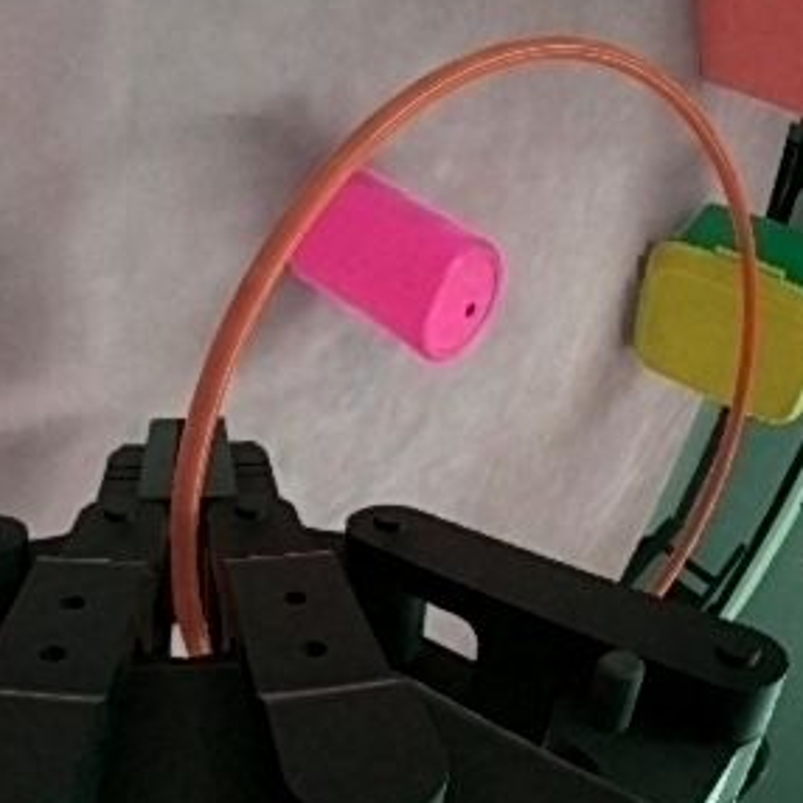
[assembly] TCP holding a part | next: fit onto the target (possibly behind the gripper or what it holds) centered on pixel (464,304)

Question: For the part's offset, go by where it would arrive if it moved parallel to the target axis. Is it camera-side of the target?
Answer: Yes.

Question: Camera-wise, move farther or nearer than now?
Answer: Farther

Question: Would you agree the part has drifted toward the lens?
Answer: Yes

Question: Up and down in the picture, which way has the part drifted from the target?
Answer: Down

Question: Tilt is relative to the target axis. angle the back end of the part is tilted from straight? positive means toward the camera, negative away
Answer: +18°

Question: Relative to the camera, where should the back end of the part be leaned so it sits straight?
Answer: Away from the camera

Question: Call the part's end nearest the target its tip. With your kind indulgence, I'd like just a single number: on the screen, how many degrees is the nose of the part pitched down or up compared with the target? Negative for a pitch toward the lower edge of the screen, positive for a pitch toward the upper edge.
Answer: -5°

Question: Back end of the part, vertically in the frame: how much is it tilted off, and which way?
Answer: 5°, up

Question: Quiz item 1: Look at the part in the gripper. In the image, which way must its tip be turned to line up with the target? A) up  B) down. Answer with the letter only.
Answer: A
